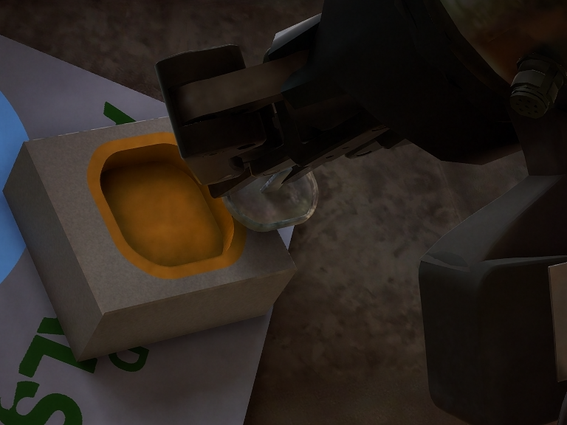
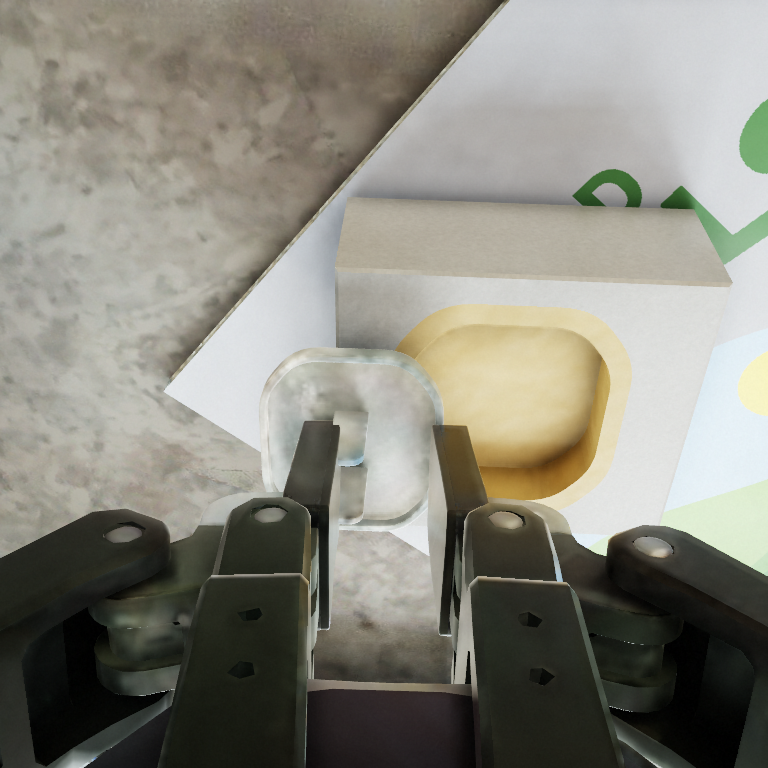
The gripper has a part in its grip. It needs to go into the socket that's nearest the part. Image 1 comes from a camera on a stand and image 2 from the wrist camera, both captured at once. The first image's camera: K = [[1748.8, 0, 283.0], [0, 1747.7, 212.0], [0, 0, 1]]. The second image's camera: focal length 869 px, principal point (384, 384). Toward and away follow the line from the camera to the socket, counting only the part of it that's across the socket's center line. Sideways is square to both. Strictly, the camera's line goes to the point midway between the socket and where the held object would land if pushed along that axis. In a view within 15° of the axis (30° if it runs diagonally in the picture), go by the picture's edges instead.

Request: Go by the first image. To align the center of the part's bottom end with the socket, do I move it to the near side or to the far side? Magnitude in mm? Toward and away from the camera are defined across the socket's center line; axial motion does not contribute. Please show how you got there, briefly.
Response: The first image: leading end at (259, 174), socket at (167, 203)
The second image: leading end at (351, 438), socket at (503, 418)
Let g be the gap along the axis, d the offset away from the first image's camera, and s the offset to the right in the first image
s ≈ 20.8 mm
In the first image it looks 22.7 mm out along the axis: 0.63 g + 0.78 d - 0.02 s = 22.7
In the second image it looks -28.8 mm across the axis (right is positive): -0.87 d - 0.5 s = -28.8
Solving: g = 10.5 mm, d = 21.1 mm
Answer: Near side, 21.1 mm
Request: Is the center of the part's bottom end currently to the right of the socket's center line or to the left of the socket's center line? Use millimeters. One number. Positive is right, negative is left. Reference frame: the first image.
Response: +20.8
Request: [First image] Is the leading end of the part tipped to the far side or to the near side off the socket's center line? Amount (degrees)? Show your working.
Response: If it were straight, the part would be seen about 41° from end-on
It's seen about 37° from end-on
Its tail end leans 41 - 37 = 4° to the near side, so its leading end points to the far side
Answer: Far side, 4°
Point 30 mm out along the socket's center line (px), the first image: (197, 149)
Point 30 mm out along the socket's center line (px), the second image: (514, 529)
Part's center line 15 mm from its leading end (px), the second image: (346, 486)
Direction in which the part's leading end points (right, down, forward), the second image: [0.03, -0.50, 0.87]
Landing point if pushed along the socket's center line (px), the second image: (356, 403)
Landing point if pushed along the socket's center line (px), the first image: (248, 192)
